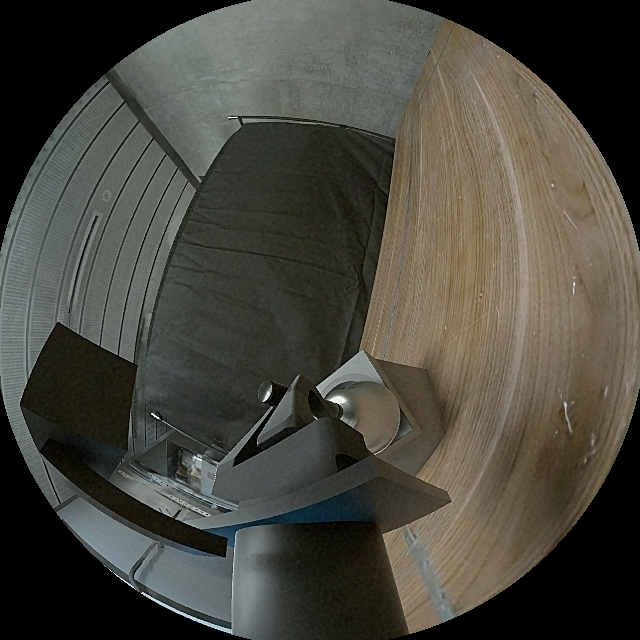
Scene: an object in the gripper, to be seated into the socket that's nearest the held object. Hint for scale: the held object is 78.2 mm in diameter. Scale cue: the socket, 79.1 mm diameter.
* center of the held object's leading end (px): [362, 418]
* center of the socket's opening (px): [345, 415]
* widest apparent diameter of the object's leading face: 78 px
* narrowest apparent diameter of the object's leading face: 70 px
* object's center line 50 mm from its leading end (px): [336, 412]
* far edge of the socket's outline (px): [319, 406]
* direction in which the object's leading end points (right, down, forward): [0.57, 0.45, 0.69]
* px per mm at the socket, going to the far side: 0.8
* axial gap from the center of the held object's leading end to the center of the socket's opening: 6.4 mm
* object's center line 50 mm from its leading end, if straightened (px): [332, 408]
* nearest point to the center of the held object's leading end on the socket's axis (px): [342, 414]
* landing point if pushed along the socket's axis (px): [365, 419]

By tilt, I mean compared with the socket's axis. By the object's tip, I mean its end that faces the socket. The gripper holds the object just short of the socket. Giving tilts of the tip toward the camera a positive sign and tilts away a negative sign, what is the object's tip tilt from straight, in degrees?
-5°

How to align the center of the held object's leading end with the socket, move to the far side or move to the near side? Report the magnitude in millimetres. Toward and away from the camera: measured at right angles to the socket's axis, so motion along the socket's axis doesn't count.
far side, 24.3 mm

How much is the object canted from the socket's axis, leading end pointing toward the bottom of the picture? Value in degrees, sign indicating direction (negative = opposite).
-2

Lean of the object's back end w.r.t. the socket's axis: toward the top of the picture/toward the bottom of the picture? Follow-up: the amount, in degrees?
down, 2°
